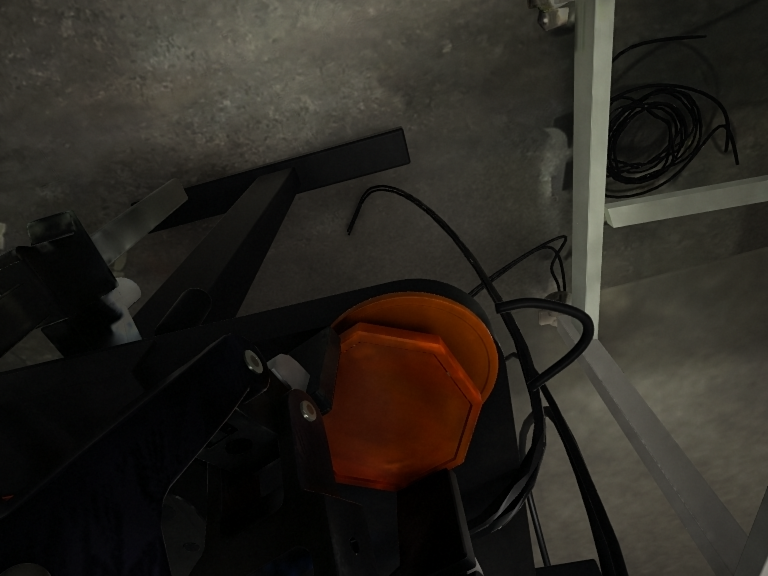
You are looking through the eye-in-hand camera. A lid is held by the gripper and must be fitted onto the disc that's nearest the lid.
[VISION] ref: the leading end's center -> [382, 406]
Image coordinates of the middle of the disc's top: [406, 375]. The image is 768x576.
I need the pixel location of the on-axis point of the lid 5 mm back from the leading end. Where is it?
[382, 416]
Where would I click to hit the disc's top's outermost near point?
[402, 296]
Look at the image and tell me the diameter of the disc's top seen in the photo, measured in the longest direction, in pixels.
186
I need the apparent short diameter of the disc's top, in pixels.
140
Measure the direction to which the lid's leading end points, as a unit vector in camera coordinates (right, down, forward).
[0.03, -0.39, 0.92]
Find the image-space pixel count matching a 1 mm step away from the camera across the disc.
2.1
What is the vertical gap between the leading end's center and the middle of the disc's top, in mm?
8
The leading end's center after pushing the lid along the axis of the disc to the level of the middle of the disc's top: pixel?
[382, 389]
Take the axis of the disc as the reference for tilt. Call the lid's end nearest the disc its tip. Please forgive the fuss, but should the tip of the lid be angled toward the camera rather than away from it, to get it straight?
Yes
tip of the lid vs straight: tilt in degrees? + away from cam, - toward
+7°
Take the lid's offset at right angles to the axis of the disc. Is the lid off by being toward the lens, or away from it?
Away from the lens, 6 mm.
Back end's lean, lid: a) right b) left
b
